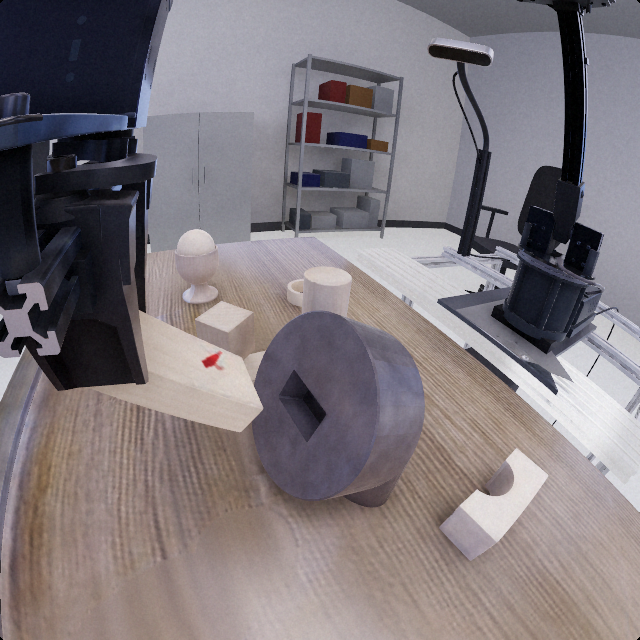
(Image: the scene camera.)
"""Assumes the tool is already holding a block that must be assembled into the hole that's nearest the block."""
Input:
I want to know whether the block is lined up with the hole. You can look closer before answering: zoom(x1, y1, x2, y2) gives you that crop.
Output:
zoom(100, 300, 370, 570)
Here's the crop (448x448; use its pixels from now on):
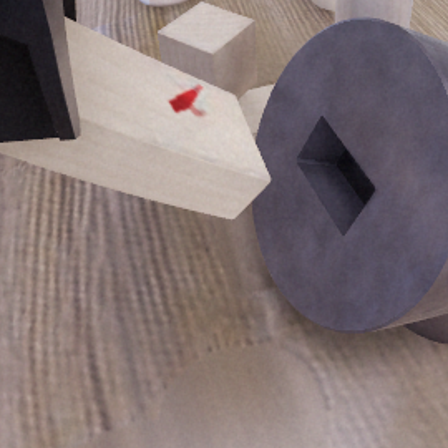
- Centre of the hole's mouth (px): (332,173)
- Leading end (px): (235,155)
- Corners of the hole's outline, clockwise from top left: (321,114), (376,189), (343,237), (295,160)
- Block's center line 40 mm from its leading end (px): (86,102)
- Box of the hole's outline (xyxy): [295, 114, 376, 237]
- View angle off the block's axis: 54°
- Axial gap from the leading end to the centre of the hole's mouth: 32.5 mm
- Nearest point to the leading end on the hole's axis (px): (229,164)
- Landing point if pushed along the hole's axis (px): (337,165)
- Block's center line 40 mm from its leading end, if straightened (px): (72,130)
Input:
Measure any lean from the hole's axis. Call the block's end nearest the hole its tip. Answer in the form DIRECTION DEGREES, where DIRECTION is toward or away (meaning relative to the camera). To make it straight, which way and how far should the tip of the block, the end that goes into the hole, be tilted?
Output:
toward 9
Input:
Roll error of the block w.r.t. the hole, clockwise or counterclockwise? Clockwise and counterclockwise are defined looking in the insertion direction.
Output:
Clockwise
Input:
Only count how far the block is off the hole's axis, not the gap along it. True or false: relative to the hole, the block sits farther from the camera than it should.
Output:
False
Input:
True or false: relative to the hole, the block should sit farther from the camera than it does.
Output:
True
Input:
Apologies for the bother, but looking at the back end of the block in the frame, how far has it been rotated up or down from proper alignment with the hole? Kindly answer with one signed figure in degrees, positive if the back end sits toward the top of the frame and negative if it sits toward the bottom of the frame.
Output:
+9°
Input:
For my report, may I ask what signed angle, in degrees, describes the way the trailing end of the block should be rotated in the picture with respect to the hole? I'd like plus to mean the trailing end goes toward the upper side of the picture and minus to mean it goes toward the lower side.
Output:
-9°
